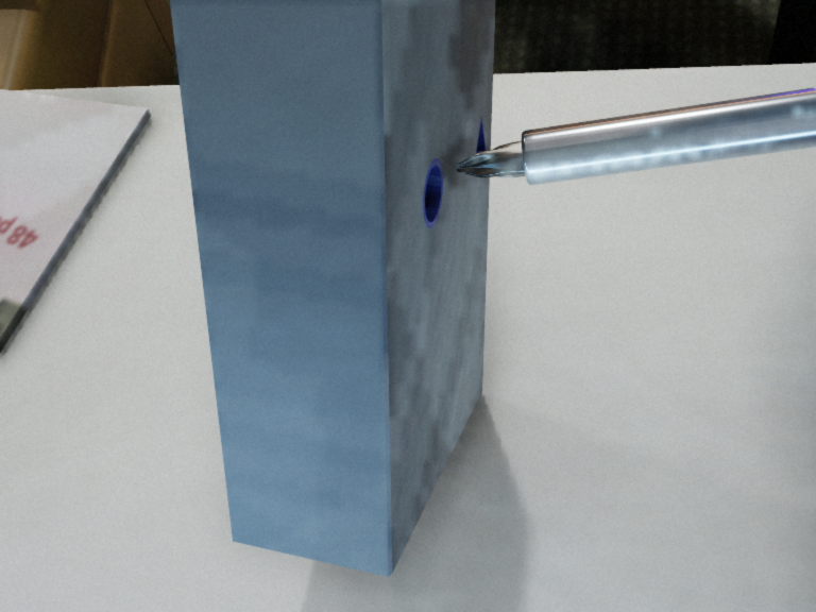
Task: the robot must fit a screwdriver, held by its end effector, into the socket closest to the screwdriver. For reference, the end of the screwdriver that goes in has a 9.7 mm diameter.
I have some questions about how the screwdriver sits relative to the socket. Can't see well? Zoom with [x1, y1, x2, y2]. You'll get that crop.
[360, 60, 630, 330]
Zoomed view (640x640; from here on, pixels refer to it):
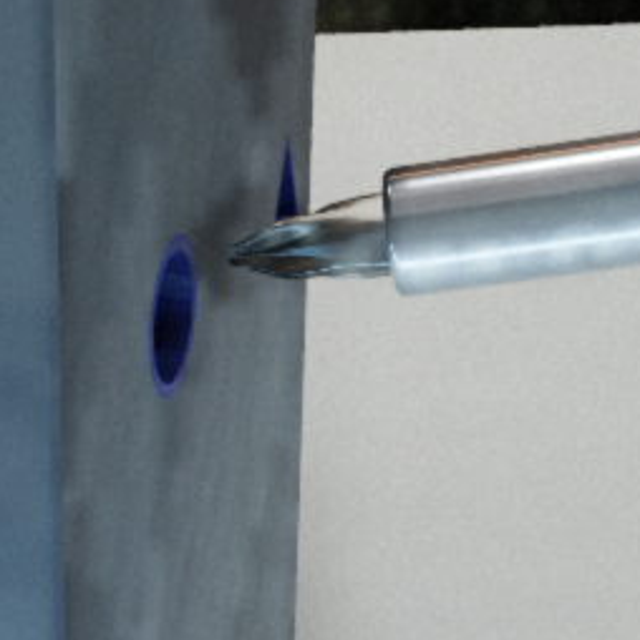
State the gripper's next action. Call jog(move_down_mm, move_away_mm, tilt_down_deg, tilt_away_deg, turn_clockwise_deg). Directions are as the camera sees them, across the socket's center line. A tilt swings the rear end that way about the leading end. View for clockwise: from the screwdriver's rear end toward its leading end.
jog(4.9, -0.4, 13, -5, 0)
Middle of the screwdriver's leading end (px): (229, 256)
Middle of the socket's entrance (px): (173, 317)
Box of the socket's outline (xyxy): [153, 249, 192, 384]
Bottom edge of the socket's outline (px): (167, 384)
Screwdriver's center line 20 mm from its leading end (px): (496, 219)
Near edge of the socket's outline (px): (154, 316)
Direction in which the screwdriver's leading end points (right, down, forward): [-0.97, 0.10, 0.22]
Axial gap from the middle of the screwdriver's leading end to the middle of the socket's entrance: 4 mm
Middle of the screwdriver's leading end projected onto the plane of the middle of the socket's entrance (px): (181, 252)
